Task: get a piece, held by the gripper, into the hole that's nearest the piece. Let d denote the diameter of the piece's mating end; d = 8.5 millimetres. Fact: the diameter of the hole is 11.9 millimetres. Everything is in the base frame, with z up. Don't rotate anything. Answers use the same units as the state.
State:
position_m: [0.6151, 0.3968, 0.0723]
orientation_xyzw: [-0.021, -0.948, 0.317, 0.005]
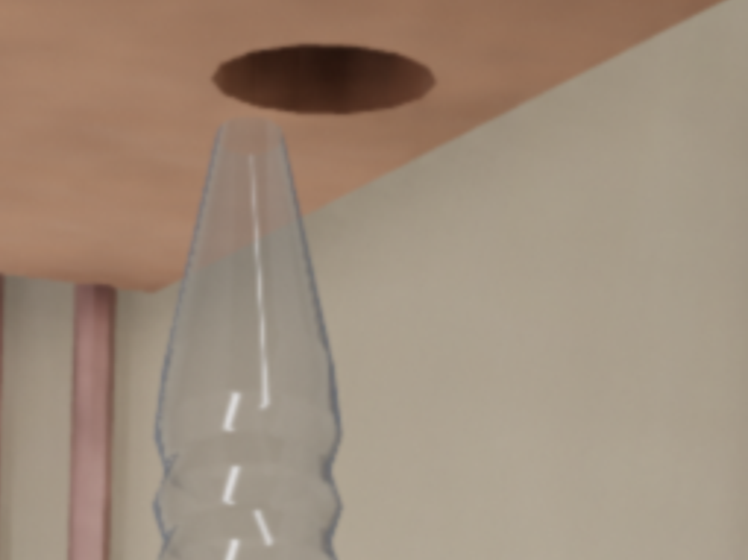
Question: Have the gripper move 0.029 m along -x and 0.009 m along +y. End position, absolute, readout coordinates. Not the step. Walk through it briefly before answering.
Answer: Now at [0.6151, 0.3968, 0.0723]
Move by [-0.0290, 0.0090, 0.0000]
x: 0.6151 - 0.0290 = 0.5861
y: 0.3968 + 0.0090 = 0.4058
z: 0.0723 + 0.0000 = 0.0723
Answer: [0.5861, 0.4058, 0.0723]
